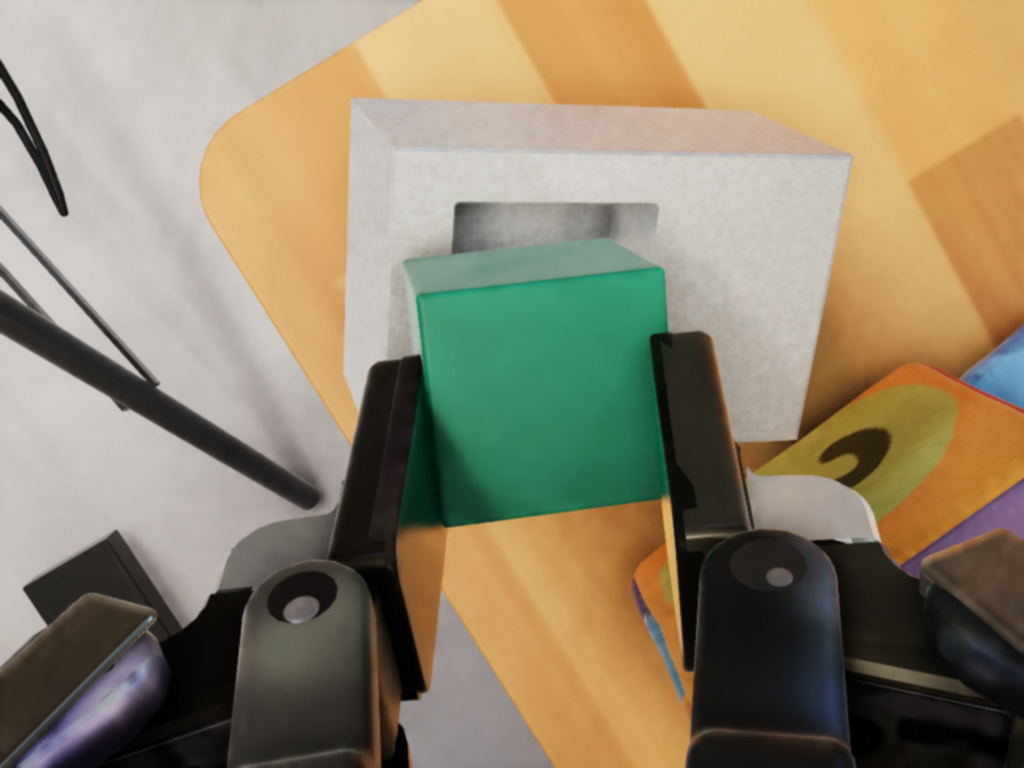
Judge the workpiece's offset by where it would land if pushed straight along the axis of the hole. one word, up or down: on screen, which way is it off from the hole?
down

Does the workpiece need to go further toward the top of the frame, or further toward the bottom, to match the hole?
Further toward the top

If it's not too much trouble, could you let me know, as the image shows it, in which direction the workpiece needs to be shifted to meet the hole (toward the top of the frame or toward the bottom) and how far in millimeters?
Toward the top of the frame, 4.2 mm

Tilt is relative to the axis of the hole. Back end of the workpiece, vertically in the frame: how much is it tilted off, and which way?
11°, up

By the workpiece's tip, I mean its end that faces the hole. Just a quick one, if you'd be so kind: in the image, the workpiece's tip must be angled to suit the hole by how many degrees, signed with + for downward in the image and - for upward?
-11°

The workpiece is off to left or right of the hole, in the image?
Left

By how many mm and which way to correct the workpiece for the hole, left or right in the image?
6.8 mm right

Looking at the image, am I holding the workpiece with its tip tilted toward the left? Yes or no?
No

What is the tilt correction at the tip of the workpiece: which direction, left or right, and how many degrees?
Left, 8°

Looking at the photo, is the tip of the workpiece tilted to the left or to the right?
To the right.

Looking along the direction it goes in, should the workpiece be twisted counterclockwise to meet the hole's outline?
No.

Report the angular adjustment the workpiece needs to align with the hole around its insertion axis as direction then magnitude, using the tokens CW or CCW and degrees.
CW 8
